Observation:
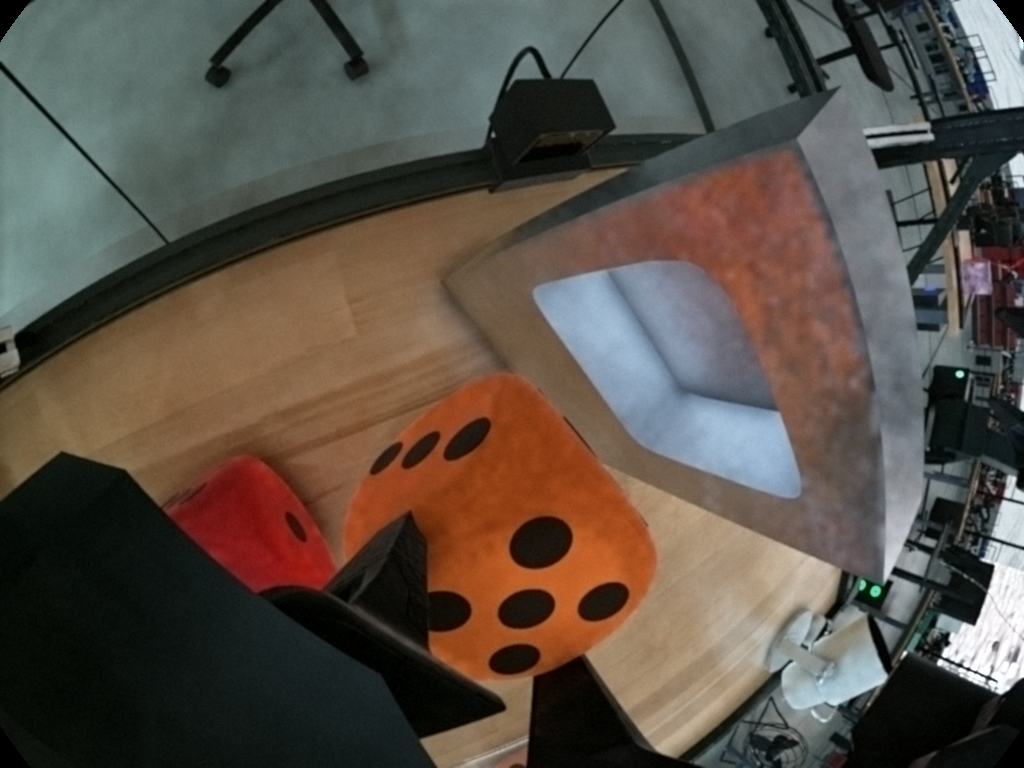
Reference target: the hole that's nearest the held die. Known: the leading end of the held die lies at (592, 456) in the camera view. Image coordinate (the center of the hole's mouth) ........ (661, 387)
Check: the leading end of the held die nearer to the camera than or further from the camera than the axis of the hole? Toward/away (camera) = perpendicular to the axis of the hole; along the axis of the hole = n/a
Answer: further
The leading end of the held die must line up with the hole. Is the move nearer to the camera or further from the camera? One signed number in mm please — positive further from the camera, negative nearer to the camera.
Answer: -26.0
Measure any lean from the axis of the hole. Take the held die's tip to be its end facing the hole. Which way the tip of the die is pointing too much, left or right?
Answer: It points too much to the right.
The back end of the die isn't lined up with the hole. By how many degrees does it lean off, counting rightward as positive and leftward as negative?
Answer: -9°
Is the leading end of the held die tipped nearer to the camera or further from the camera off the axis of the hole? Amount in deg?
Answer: nearer, 11°
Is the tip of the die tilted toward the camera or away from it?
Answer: toward
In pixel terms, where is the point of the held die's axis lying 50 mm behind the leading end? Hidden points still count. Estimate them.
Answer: (480, 541)
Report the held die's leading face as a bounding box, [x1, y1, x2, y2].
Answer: [530, 377, 655, 534]
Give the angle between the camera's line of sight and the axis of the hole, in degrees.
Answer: 64°
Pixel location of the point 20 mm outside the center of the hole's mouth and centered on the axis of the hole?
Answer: (620, 434)
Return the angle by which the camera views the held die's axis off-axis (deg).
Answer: 88°
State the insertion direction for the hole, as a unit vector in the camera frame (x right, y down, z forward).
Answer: [0.70, -0.68, 0.22]
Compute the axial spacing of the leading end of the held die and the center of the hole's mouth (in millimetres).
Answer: 24.1 mm
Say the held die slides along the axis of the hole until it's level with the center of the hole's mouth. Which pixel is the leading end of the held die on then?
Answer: (636, 407)
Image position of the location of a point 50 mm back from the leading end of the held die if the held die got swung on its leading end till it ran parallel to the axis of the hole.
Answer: (490, 561)
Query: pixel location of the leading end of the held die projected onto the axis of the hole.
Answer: (611, 445)
